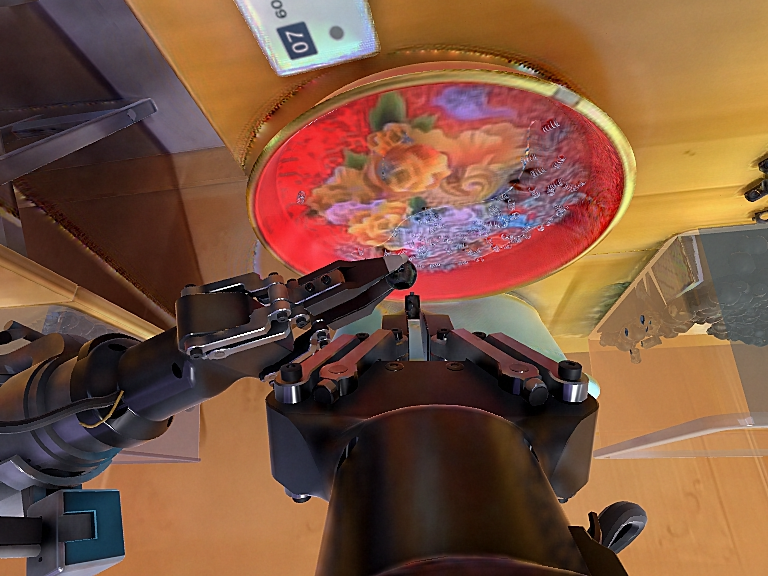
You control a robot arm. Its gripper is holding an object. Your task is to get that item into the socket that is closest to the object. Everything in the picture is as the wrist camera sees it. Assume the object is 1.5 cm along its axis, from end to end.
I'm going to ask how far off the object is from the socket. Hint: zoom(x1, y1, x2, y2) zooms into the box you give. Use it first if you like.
zoom(350, 250, 450, 350)
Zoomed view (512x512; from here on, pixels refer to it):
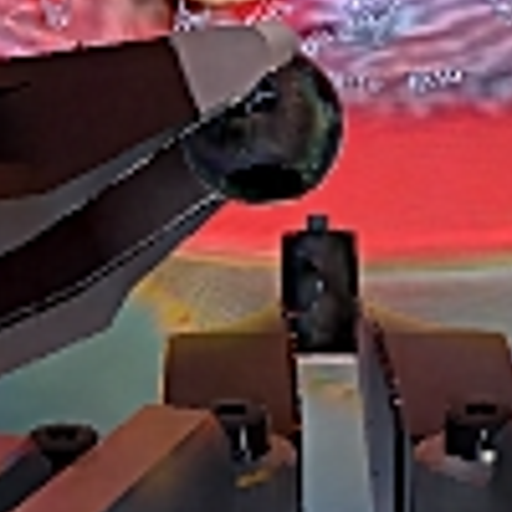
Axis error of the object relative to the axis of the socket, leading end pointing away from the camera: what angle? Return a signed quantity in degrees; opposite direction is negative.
-16
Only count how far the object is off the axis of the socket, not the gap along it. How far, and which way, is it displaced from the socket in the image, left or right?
6 mm right
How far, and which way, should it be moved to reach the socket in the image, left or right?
6 mm left
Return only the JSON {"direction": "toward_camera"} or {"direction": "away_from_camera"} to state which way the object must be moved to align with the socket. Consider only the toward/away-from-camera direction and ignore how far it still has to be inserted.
{"direction": "away_from_camera"}
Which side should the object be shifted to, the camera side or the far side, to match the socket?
The far side, 2 mm.
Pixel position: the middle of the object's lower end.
(318, 215)
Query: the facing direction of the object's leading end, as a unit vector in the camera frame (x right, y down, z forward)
[-0.01, -0.99, 0.16]
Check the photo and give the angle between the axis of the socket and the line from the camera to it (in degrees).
64
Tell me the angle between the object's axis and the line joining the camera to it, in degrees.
82
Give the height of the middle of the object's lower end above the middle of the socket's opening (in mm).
5
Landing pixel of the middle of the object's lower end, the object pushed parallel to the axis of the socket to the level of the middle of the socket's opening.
(316, 171)
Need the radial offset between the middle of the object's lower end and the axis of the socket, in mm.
6
